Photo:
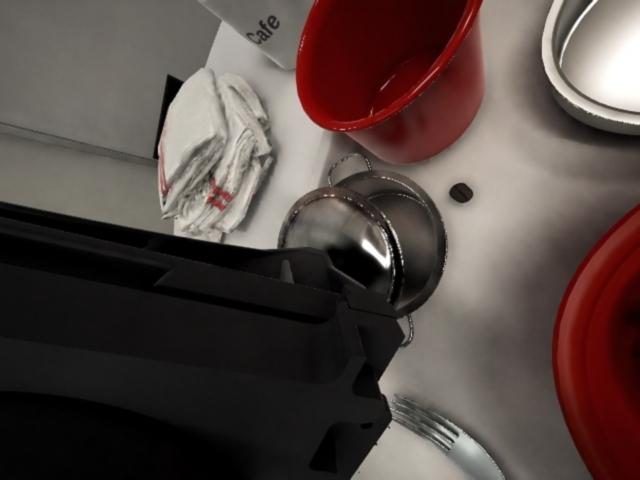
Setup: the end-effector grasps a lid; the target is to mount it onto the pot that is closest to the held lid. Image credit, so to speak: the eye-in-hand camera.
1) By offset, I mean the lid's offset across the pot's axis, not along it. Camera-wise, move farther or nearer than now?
Nearer
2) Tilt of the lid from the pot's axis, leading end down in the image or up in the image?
Up
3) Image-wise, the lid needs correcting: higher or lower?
Higher
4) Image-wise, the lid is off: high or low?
Low
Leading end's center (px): (329, 262)
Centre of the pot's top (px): (362, 245)
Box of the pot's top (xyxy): [306, 169, 447, 322]
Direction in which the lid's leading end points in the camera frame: [0.60, -0.10, 0.79]
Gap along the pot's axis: 15.3 mm
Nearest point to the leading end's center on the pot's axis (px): (350, 245)
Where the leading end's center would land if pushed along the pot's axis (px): (342, 261)
